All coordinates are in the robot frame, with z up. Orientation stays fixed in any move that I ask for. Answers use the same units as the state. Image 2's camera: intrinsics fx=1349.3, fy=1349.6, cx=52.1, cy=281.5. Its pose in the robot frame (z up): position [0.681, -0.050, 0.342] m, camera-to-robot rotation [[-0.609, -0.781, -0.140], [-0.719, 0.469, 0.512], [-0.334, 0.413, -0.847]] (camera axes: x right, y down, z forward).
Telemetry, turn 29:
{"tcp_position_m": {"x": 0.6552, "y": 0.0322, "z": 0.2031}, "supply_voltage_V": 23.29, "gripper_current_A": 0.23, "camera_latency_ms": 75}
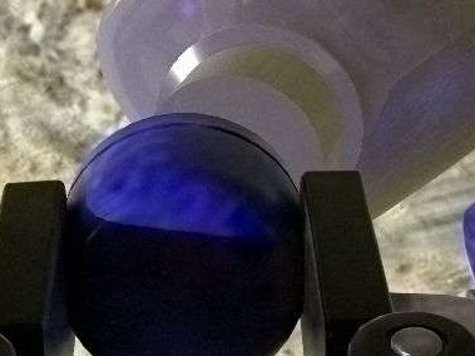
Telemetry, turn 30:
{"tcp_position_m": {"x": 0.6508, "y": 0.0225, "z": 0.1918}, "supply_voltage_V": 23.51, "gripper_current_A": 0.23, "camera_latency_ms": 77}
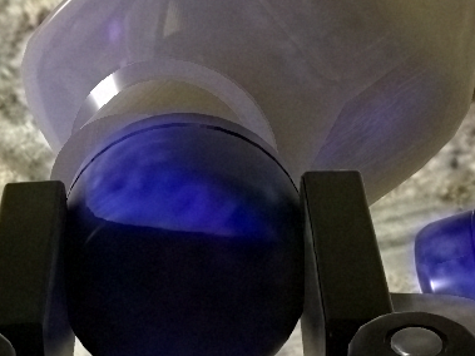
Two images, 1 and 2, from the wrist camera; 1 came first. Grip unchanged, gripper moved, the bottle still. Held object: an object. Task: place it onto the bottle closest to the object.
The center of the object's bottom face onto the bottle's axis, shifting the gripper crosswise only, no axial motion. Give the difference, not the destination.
{"x": 0.0039, "y": 0.0074, "z": 0.0000}

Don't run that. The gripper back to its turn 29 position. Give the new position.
{"x": 0.6552, "y": 0.0322, "z": 0.2031}

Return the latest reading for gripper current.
0.23 A

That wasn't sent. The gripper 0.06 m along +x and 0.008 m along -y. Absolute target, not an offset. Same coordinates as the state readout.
{"x": 0.7108, "y": 0.0145, "z": 0.1918}
